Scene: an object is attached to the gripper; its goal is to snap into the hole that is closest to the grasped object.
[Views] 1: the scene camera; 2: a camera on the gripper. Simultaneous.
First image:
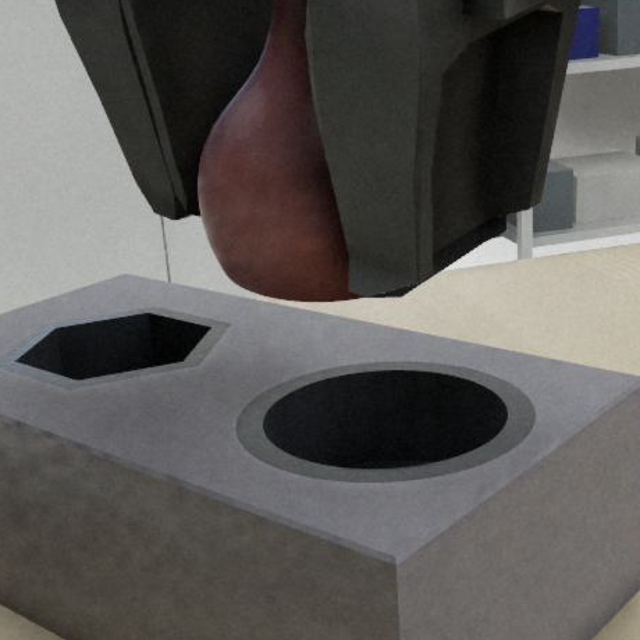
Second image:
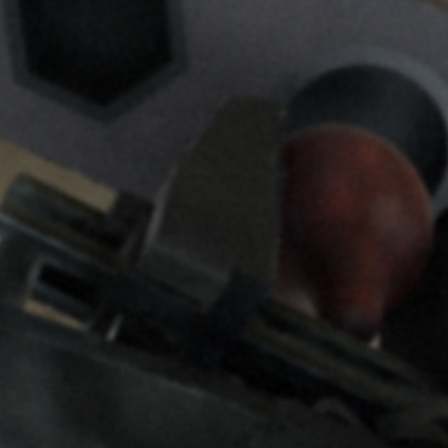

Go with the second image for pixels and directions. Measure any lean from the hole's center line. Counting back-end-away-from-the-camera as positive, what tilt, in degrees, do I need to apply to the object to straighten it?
-8.2 degrees

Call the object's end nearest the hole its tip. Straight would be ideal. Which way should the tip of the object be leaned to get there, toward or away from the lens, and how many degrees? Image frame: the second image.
Away from the lens, 8.2°

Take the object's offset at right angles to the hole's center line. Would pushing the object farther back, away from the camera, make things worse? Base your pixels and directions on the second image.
Yes

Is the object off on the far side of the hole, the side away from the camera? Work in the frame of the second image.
Yes

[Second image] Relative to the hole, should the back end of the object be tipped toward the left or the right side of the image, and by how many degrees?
Toward the left side, 3.0 degrees
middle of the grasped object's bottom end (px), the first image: (326, 256)
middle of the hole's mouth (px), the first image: (384, 414)
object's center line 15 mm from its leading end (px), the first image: (321, 148)
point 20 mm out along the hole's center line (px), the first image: (377, 279)
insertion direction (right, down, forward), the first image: [0.06, 0.94, 0.35]
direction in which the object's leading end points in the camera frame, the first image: [0.04, 0.87, 0.49]
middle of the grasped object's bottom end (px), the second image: (330, 196)
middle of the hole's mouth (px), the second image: (362, 148)
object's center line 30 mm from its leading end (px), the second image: (345, 292)
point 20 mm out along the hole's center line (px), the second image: (366, 180)
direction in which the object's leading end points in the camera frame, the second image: [0.02, -0.30, 0.95]
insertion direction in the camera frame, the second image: [0.08, -0.16, 0.98]
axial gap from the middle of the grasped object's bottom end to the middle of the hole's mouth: 23.6 mm
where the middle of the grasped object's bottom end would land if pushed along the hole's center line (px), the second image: (329, 156)
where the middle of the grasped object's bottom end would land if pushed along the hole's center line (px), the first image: (337, 417)

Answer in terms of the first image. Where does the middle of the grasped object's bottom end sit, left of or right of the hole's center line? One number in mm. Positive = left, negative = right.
6.7

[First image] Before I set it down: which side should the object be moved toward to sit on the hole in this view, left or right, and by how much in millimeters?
Right, 6.7 millimeters

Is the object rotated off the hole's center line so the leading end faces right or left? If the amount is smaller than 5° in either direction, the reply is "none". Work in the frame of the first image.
none
